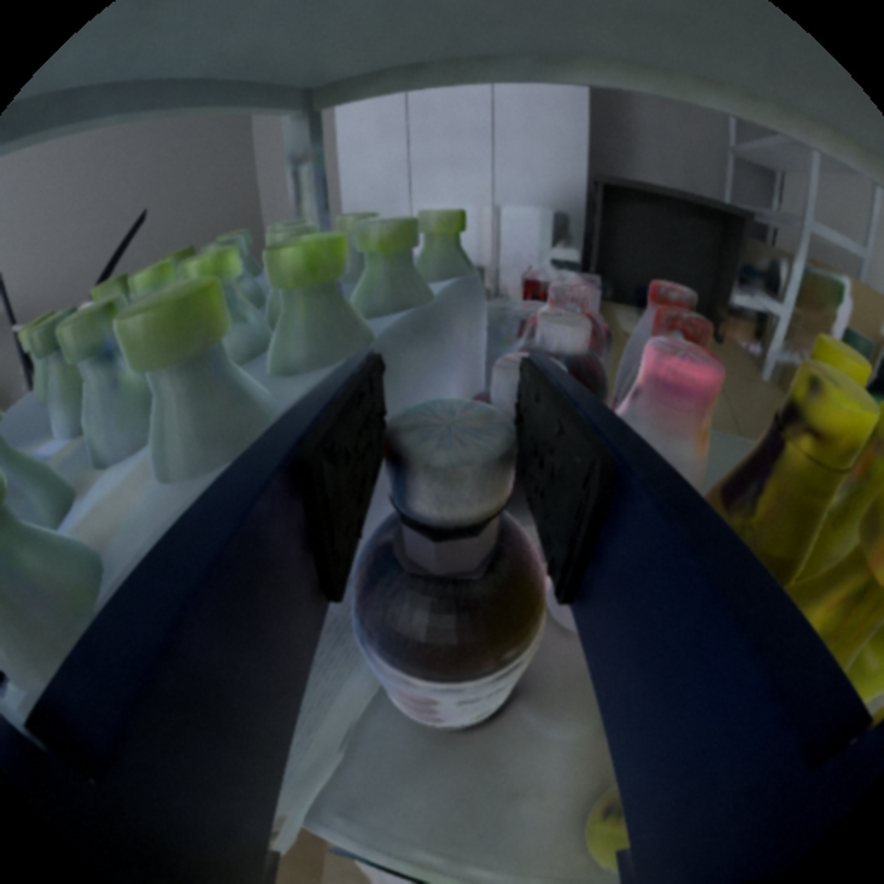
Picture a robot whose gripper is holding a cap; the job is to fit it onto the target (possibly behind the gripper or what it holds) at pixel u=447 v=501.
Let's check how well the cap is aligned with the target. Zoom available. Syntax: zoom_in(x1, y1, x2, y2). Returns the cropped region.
zoom_in(350, 390, 530, 570)
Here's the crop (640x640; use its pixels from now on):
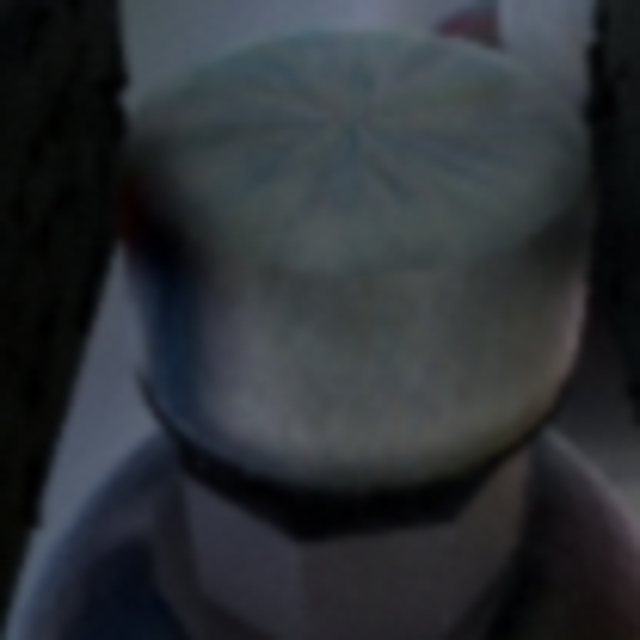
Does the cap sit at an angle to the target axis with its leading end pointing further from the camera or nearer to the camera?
Nearer
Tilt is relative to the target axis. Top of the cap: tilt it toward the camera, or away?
Toward
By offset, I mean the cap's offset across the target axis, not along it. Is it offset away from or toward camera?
Away
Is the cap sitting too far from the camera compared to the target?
Yes
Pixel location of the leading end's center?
[353, 339]
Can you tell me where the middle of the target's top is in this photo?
[347, 397]
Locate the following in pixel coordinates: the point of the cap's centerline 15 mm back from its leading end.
[355, 165]
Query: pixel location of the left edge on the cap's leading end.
[134, 339]
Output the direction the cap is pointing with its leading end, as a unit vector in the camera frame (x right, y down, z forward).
[0.01, 0.83, 0.55]
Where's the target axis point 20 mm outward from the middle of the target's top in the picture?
[342, 178]
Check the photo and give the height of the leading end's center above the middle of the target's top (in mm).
2 mm
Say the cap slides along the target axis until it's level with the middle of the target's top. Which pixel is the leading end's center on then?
[354, 361]
